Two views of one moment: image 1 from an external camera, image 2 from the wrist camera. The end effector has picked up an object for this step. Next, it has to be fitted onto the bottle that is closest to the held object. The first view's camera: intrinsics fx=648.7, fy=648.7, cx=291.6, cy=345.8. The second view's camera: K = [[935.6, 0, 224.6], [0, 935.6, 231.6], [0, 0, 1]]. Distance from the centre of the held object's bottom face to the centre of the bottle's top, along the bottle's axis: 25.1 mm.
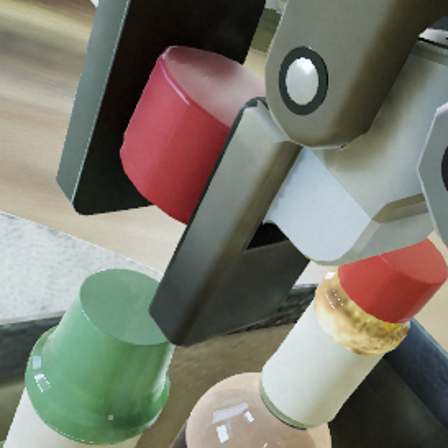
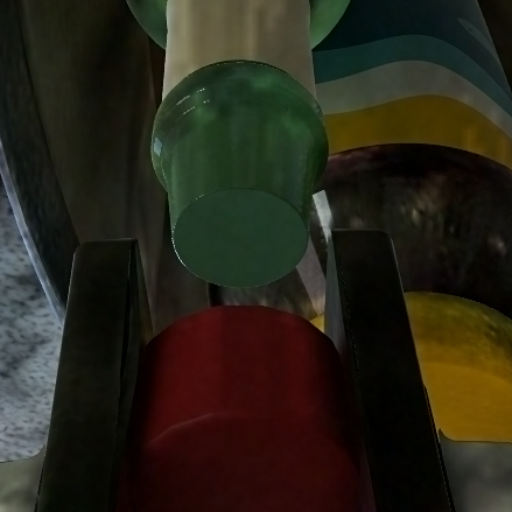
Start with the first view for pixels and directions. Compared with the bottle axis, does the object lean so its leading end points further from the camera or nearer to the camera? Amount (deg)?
Nearer, 2 degrees
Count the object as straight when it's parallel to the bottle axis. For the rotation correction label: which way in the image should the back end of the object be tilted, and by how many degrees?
Left, 4°
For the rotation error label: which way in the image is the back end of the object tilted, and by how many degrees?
Right, 4°
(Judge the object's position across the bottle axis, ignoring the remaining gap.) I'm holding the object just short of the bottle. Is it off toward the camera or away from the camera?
It's off away from the camera.
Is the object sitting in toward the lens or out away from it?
out
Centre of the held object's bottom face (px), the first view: (197, 185)
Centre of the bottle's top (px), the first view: (133, 305)
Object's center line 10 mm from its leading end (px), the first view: (229, 128)
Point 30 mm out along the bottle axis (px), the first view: (199, 157)
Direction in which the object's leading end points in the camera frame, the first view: [-0.52, 0.63, 0.57]
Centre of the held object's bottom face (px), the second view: (240, 384)
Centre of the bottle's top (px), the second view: (240, 240)
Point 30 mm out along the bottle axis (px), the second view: (239, 432)
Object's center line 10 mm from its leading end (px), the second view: (242, 458)
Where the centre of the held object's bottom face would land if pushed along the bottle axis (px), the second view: (240, 229)
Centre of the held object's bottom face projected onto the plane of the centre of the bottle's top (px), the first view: (142, 303)
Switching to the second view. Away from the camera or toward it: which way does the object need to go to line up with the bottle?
away
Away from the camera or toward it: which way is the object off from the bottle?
toward
